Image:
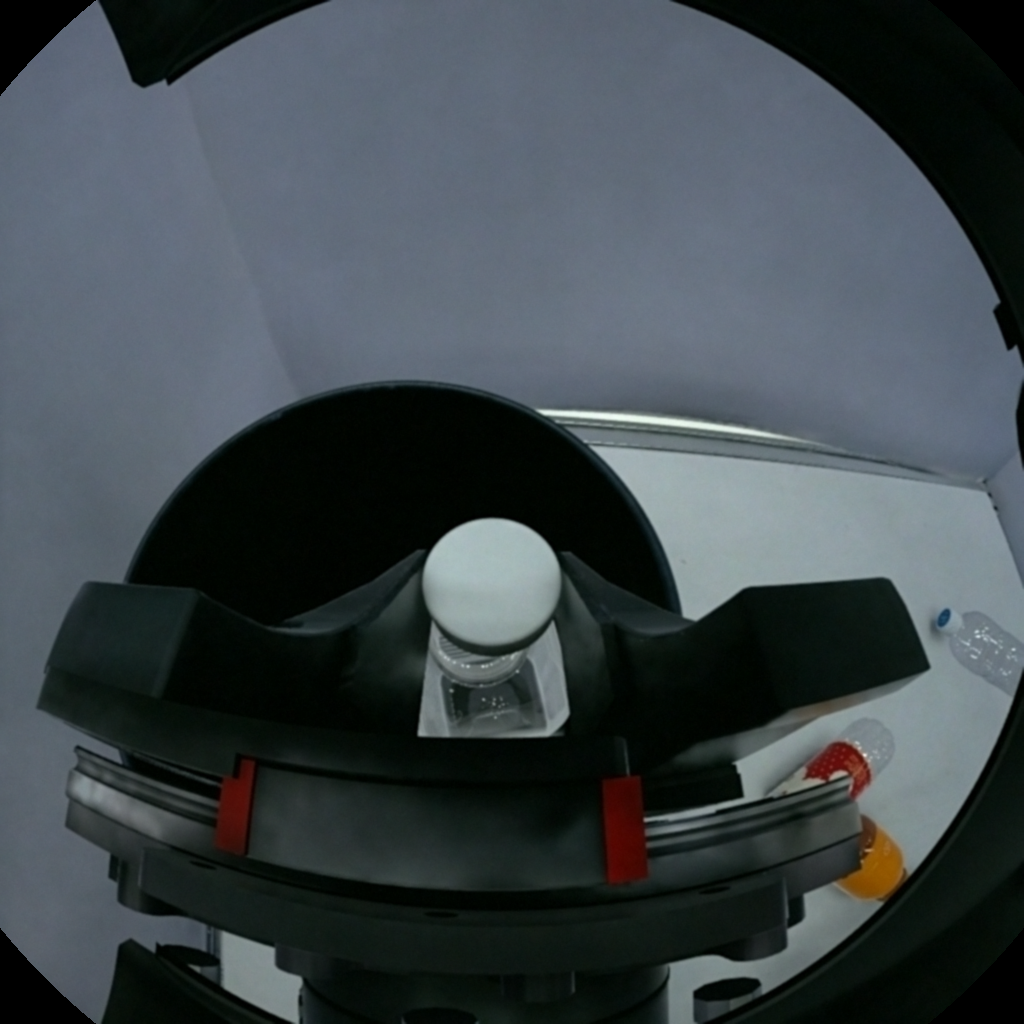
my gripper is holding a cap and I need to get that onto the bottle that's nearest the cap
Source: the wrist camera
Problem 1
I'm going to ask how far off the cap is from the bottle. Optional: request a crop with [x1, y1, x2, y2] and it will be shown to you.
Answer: [360, 490, 620, 750]
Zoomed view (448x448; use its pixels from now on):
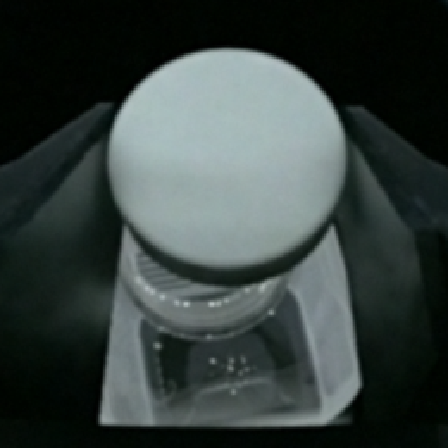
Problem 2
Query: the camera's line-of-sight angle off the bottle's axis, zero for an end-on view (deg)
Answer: 19
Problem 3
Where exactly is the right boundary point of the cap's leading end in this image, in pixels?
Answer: (339, 162)
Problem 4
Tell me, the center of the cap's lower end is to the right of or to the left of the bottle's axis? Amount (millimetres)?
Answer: 6.9 mm right
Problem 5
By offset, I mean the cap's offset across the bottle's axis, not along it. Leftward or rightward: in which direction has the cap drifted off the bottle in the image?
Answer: Rightward
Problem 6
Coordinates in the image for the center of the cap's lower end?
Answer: (228, 178)
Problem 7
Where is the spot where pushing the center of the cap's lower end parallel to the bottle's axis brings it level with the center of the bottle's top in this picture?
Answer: (232, 226)
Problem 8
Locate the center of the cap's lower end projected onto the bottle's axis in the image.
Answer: (189, 178)
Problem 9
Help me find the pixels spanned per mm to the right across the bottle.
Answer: 4.8
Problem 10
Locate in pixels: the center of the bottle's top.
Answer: (198, 226)
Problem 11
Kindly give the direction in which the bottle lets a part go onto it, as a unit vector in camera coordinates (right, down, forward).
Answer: [-0.01, 0.53, 0.85]
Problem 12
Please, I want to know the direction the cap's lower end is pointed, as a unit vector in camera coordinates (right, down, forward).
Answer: [-0.01, 0.53, 0.85]
